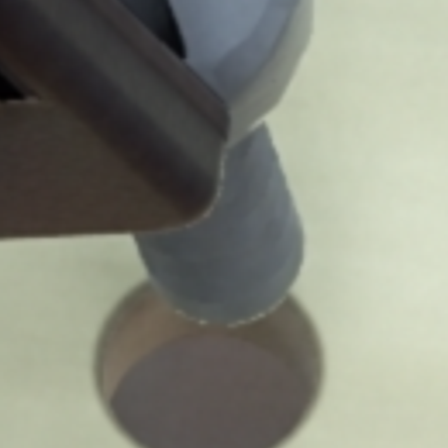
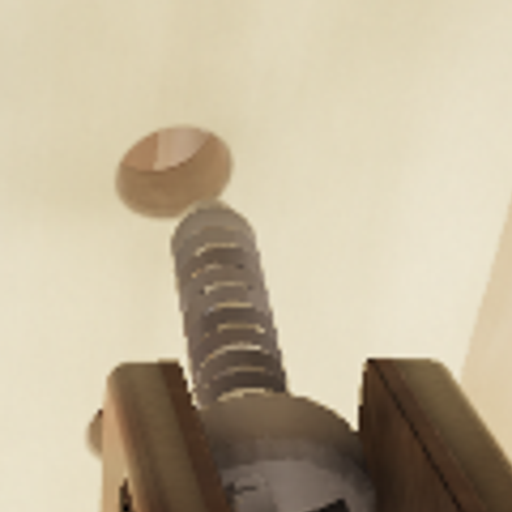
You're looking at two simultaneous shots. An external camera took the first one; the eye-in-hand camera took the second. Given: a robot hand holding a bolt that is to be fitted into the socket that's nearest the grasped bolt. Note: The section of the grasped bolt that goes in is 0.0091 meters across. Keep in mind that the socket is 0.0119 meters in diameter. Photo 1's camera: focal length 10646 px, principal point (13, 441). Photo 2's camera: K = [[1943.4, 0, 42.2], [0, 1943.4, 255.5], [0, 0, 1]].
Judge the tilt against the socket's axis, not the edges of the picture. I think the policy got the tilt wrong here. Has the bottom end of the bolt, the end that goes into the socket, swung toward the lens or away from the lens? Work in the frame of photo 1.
away
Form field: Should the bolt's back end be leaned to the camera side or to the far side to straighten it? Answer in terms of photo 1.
The back end should be leaned 6.6° to the far side.
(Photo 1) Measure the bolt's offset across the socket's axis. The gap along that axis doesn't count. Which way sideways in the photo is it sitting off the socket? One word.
right
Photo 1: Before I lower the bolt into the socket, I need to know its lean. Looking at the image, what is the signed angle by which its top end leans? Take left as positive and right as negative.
7.4°
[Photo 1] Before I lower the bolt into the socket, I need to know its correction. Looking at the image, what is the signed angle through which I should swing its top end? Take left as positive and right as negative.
-7.4°
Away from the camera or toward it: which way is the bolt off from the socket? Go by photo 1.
away
